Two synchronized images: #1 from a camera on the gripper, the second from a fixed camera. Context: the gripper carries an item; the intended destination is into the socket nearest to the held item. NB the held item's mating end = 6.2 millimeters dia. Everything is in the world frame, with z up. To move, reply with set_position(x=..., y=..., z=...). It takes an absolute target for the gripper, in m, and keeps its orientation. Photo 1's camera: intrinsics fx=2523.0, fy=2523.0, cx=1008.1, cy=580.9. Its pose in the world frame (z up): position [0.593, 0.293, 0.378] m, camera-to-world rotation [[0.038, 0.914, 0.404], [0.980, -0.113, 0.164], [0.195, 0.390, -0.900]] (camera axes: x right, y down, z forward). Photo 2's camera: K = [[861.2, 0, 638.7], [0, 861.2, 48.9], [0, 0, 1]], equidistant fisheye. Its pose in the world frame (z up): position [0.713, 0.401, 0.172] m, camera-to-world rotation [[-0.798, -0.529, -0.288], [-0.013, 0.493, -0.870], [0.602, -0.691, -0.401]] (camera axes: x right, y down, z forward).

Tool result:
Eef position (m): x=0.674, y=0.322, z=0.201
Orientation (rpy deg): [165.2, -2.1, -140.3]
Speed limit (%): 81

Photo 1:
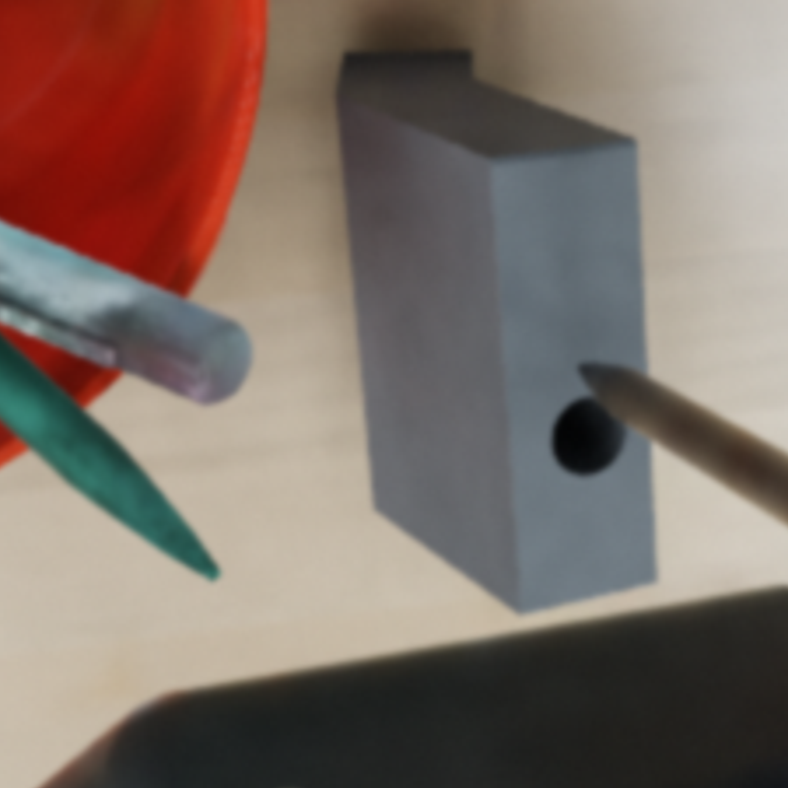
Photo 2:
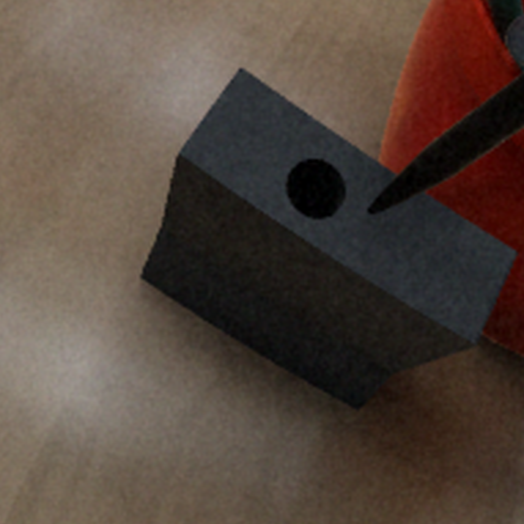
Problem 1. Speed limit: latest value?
81%
